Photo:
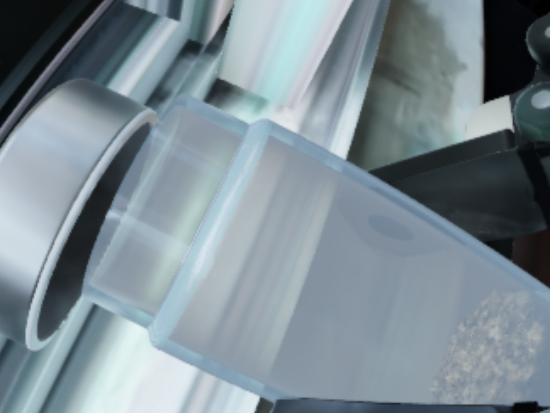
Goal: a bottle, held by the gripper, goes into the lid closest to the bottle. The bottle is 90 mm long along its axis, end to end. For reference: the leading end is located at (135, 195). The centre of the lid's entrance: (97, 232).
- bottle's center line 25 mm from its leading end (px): (267, 260)
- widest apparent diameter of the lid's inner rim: 244 px
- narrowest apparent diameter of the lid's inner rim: 41 px
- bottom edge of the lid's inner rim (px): (46, 339)
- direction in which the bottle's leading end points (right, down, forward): [-0.90, -0.44, -0.03]
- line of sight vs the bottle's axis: 82°
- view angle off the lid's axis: 81°
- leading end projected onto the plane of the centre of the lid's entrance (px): (121, 188)
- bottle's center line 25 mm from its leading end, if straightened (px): (266, 261)
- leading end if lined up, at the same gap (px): (112, 240)
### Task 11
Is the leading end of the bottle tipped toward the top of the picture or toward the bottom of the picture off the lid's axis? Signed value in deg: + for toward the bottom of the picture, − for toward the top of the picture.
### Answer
0
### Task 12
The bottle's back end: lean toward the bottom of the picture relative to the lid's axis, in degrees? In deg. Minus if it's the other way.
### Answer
0
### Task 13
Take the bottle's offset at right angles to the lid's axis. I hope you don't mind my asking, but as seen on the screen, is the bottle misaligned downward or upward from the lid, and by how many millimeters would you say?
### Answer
Upward, 8.5 mm
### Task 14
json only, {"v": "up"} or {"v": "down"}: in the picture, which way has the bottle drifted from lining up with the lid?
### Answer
{"v": "up"}
